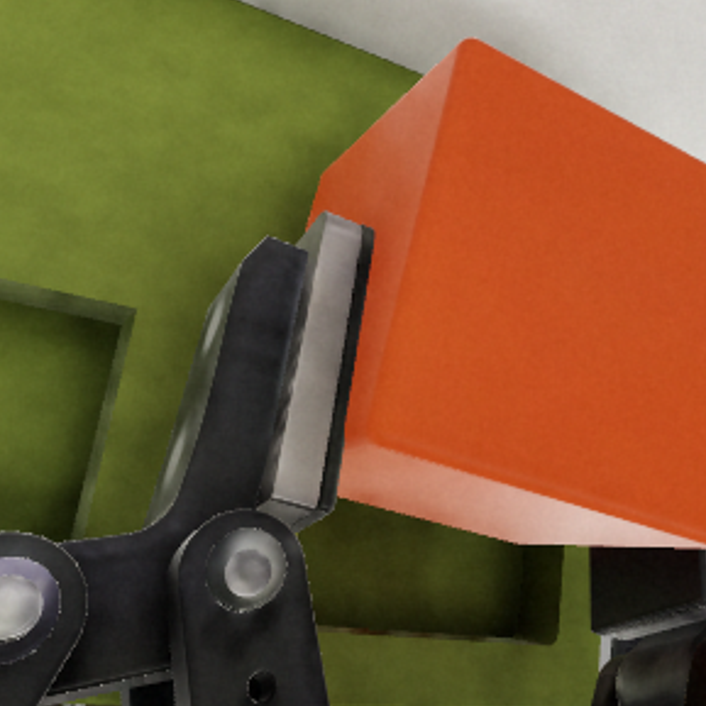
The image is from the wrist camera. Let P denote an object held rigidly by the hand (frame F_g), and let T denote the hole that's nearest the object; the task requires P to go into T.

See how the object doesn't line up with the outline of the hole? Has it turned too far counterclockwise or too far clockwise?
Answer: clockwise
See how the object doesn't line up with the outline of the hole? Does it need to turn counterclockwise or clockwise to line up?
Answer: counterclockwise
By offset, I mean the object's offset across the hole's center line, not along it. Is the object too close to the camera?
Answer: Yes.
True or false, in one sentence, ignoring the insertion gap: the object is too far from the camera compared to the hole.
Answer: False, it is not too far from the camera.
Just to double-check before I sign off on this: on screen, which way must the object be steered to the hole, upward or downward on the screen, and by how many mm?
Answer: Downward, 20.9 mm
